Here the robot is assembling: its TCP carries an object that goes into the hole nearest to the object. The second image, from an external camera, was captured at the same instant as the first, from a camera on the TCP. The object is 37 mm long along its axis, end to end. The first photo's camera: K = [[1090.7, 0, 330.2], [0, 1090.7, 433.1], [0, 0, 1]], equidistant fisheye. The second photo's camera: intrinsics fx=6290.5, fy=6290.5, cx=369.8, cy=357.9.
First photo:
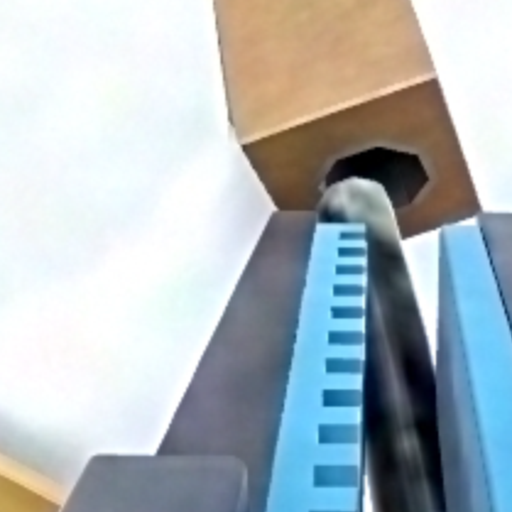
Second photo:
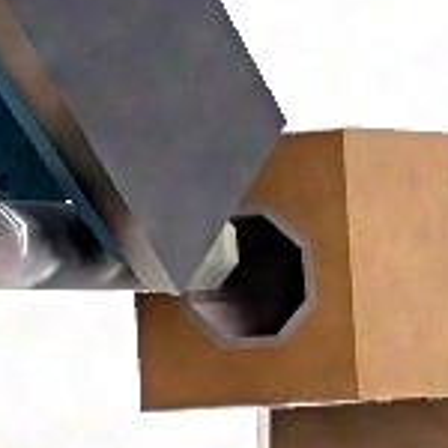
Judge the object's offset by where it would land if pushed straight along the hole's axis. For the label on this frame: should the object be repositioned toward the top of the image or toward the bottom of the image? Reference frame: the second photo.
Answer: Bottom
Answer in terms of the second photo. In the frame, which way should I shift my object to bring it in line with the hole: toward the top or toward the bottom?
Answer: bottom
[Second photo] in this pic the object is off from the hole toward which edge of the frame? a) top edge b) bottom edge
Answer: a
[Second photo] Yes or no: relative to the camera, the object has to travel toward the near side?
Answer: Yes
